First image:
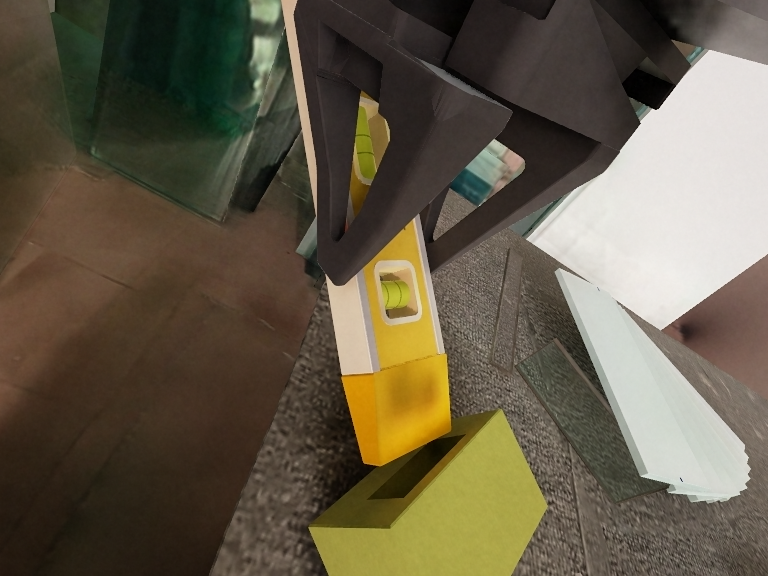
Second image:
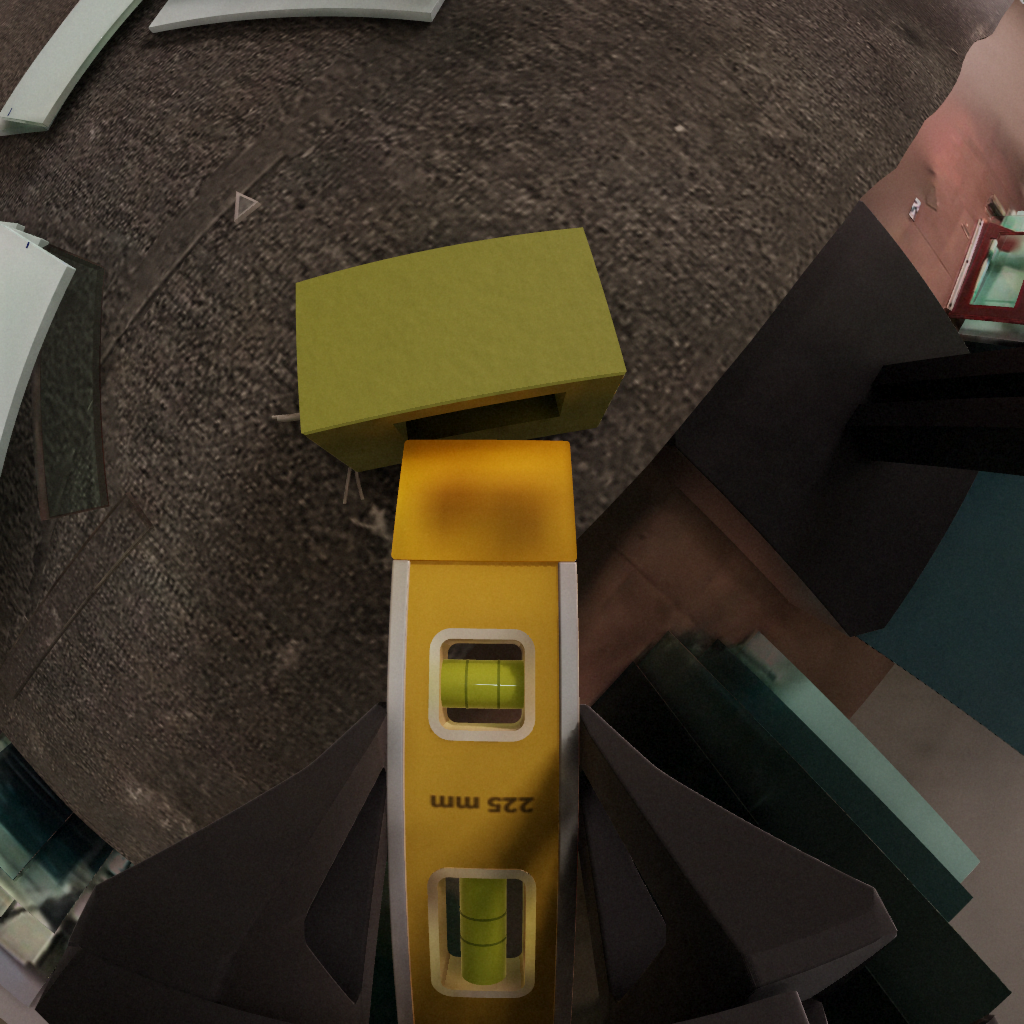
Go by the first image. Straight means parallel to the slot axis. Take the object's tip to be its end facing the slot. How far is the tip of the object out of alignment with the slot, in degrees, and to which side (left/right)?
15 degrees, left
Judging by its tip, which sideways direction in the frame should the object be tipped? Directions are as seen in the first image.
Right
